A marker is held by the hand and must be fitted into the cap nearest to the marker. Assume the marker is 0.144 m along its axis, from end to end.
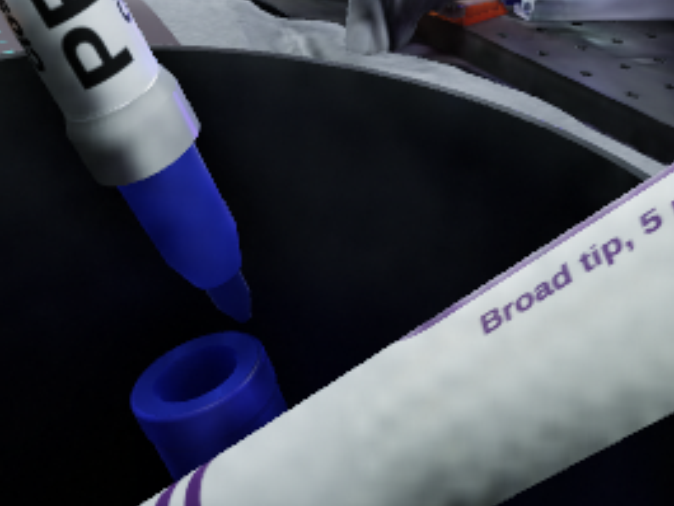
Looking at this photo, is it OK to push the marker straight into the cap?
Not yet. Tilt the marker's rear end 5 degrees right and 6 degrees away from the camera, pivoting on its leading end. Move the marker 7 mm left. Then guide it straight in.
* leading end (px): (244, 318)
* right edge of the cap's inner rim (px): (234, 354)
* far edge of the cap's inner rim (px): (187, 353)
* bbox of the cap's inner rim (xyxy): [155, 346, 235, 400]
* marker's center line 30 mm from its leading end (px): (110, 88)
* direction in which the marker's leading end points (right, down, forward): [0.38, 0.72, 0.59]
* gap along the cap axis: 3 mm
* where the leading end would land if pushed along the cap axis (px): (255, 342)
